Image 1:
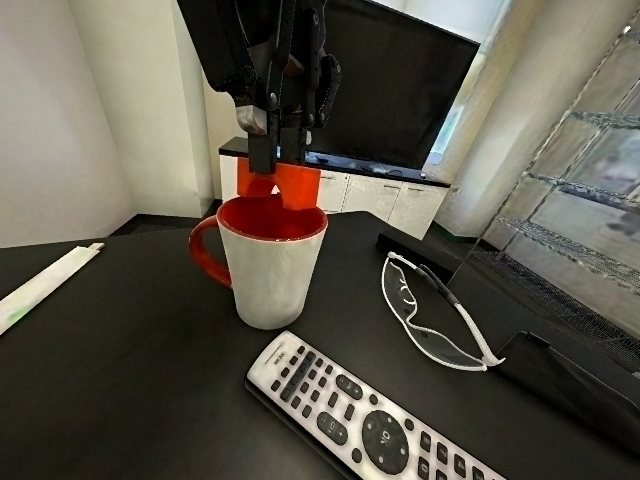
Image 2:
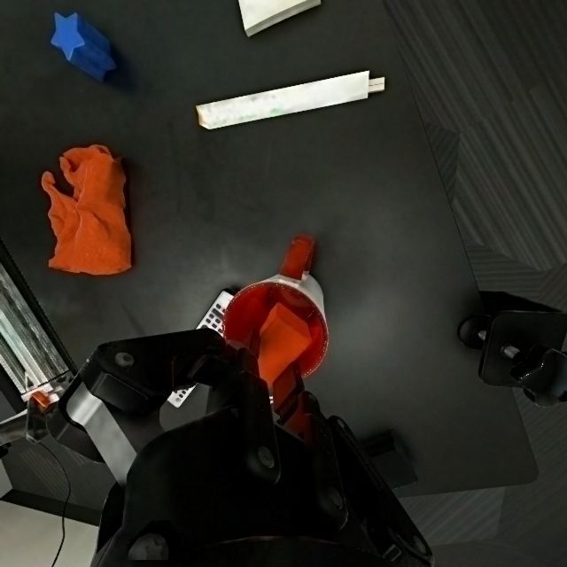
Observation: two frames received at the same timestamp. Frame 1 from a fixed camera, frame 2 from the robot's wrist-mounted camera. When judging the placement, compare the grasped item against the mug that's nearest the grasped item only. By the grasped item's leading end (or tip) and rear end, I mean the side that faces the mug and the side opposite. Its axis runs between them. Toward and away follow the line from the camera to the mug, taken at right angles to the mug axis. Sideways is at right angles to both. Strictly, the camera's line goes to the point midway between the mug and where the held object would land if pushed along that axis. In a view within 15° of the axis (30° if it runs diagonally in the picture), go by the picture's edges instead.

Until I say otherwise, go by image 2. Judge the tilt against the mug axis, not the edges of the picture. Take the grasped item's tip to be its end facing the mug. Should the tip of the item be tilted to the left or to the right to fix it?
The tip should be tilted to the right.

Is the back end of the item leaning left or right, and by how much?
Right, 11°

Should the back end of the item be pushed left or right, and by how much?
Left, 11°
